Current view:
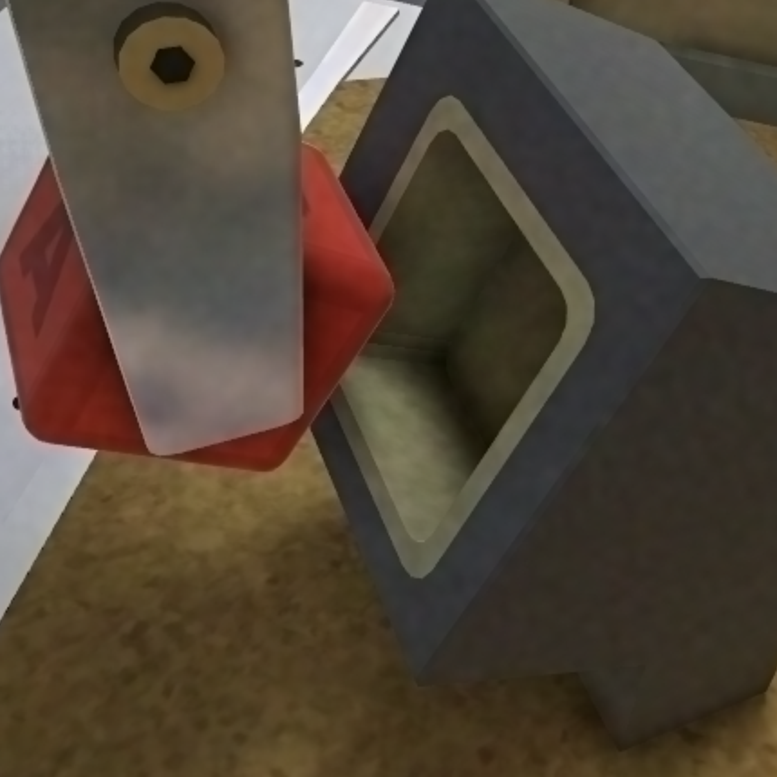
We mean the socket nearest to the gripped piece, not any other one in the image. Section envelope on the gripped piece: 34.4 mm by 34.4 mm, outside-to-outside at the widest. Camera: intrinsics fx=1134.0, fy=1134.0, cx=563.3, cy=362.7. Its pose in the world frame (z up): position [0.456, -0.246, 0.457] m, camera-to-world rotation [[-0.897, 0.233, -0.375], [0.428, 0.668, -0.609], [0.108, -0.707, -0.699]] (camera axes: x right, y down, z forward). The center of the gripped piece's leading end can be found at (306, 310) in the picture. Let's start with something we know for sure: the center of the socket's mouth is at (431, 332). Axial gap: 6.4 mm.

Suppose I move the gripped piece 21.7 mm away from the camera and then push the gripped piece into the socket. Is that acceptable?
Not yet. That move goes the wrong way. Swing the gripped piece's rear end 5° down in the image and 3° away from the camera, pivoting on its leading end. Move the gripped piece 21.7 mm toward the camera. Then guide it straight in.
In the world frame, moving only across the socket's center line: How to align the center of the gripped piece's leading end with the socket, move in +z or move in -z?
+z
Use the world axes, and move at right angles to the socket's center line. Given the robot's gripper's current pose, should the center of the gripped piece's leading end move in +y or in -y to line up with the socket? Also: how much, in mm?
+y, 17.8 mm
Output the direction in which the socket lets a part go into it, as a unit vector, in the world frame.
[-0.90, 0.00, -0.44]
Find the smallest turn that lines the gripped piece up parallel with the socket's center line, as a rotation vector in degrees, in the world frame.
[0, 6, 1]
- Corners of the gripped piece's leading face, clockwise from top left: (329, 149), (408, 294), (282, 479), (224, 323)
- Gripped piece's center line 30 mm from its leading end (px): (90, 255)
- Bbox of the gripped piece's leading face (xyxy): [224, 149, 408, 479]
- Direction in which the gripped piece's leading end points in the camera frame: [0.71, 0.19, 0.68]
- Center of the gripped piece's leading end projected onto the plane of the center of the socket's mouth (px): (347, 316)
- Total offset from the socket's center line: 21.7 mm
